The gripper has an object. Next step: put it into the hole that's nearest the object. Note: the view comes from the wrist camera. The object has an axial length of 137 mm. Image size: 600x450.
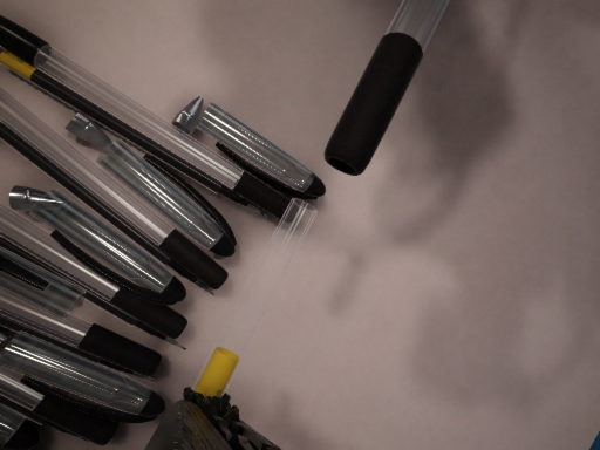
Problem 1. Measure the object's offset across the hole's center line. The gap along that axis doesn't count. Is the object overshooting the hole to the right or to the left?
left
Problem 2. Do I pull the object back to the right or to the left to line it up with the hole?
right
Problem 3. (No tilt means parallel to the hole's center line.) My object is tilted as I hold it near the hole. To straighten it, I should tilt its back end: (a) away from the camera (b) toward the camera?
a
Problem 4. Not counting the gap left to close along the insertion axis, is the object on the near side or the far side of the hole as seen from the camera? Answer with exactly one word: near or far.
near
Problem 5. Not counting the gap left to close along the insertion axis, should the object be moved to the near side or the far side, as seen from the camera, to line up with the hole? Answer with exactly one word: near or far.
far
